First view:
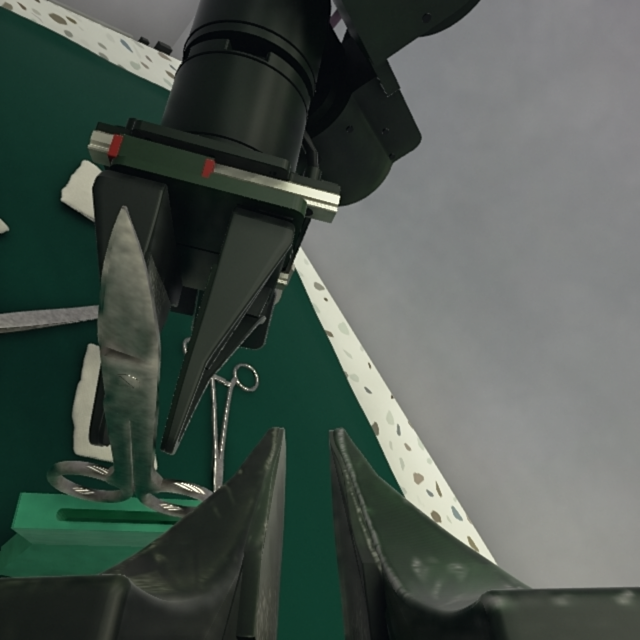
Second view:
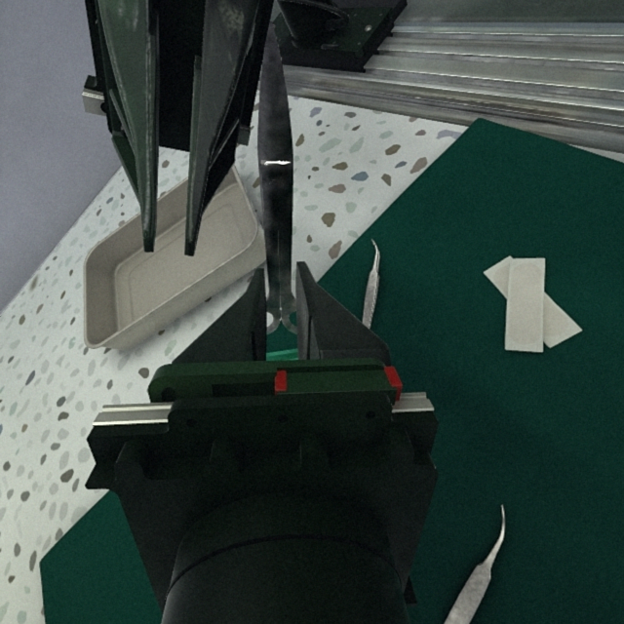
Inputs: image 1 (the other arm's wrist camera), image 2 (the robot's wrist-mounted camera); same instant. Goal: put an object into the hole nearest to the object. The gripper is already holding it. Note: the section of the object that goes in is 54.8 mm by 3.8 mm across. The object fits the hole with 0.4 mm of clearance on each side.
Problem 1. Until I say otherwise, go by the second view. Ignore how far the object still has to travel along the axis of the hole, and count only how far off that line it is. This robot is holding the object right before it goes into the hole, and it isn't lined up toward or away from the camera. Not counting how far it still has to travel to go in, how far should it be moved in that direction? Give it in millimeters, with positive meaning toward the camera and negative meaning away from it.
-0.6 mm
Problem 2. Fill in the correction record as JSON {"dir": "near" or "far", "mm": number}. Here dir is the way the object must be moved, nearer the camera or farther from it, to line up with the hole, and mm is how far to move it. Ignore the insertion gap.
{"dir": "far", "mm": 0.6}
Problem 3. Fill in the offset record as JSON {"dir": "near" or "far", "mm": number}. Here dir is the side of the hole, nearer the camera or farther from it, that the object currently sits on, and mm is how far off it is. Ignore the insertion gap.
{"dir": "near", "mm": 0.6}
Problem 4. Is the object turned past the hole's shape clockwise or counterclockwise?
clockwise
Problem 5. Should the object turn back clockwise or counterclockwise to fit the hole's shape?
counterclockwise
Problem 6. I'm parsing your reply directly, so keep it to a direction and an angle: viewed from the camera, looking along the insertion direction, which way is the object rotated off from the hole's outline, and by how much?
clockwise 8°
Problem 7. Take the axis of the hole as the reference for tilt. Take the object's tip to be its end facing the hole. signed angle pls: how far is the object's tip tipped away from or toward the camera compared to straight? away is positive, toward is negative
+6°
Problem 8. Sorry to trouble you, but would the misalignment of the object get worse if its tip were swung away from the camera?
Yes
